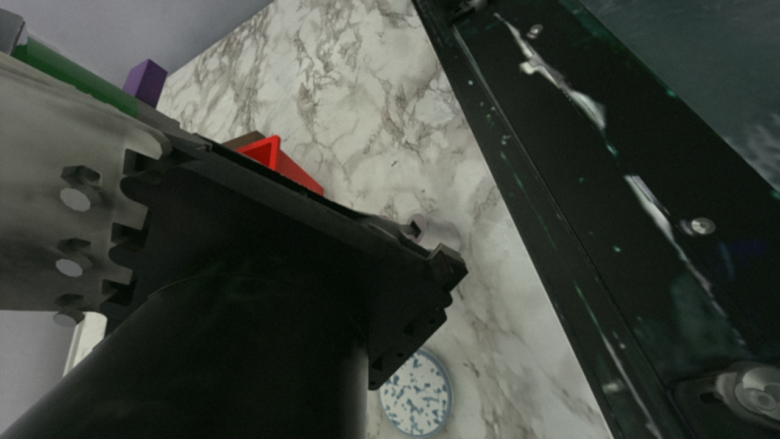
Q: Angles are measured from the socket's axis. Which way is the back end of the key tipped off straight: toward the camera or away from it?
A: The back end is tipped toward the camera.
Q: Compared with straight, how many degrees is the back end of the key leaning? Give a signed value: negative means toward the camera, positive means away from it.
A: -22°
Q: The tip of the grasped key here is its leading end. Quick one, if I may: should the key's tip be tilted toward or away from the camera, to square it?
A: Toward
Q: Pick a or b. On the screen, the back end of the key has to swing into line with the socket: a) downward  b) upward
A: b
